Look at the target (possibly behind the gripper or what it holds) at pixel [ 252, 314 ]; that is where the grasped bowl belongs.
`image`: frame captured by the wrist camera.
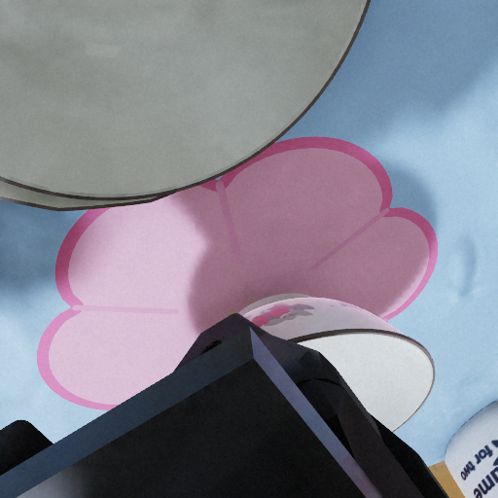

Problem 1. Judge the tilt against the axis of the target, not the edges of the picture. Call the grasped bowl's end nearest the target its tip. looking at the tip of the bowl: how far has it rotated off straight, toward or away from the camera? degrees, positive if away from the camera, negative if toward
-2.4°
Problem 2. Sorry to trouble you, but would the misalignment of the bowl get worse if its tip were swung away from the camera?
No
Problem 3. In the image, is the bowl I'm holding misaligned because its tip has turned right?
Yes
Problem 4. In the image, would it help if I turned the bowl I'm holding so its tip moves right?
No
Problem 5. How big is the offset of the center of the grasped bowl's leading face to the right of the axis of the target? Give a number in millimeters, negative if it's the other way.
6
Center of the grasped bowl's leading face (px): (276, 328)
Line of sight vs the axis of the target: 50.3 degrees
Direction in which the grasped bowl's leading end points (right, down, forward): [-0.22, -0.69, 0.69]
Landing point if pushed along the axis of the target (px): (267, 309)
